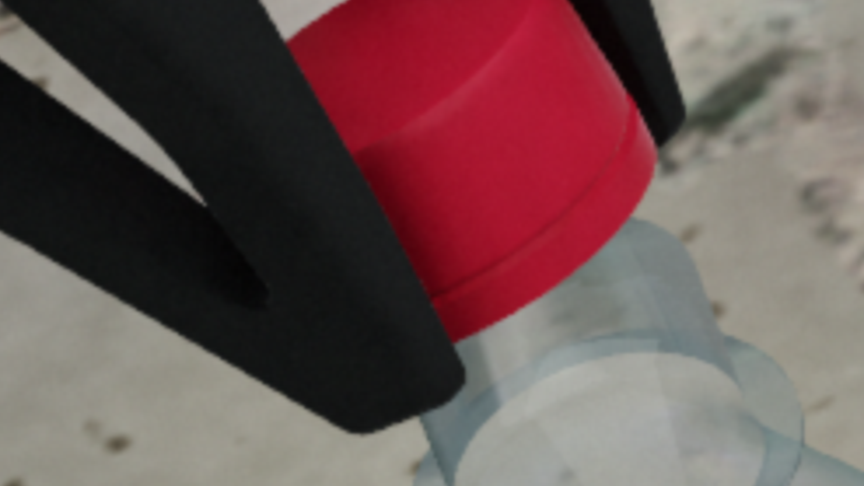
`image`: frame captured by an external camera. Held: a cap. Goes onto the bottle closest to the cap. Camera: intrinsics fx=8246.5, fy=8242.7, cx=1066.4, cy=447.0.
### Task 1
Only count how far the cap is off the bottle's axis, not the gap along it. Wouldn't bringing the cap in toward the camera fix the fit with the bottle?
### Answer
Yes

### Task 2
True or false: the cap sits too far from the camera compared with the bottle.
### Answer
True

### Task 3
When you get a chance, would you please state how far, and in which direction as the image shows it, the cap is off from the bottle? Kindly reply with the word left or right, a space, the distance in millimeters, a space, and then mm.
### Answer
left 2.7 mm

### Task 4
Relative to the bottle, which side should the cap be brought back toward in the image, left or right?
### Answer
Right

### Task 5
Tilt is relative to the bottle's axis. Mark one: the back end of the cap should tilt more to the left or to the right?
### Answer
right

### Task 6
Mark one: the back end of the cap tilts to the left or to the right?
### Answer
left

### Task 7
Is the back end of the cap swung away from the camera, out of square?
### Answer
Yes

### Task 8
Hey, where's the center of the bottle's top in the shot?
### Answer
[547, 316]

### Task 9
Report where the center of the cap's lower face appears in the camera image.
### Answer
[480, 240]

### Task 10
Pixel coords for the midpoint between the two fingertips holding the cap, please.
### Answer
[529, 280]

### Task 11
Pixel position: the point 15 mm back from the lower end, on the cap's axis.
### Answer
[388, 90]

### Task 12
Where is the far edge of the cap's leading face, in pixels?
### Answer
[459, 164]

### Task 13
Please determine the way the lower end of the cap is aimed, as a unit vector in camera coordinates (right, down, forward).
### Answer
[0.45, 0.77, 0.44]

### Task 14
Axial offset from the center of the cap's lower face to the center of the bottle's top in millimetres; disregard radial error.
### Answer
7.2 mm

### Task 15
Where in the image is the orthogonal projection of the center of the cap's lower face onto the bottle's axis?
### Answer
[520, 248]

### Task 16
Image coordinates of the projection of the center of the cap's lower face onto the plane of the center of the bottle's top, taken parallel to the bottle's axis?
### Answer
[507, 308]

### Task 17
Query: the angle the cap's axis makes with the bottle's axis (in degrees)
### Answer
16°
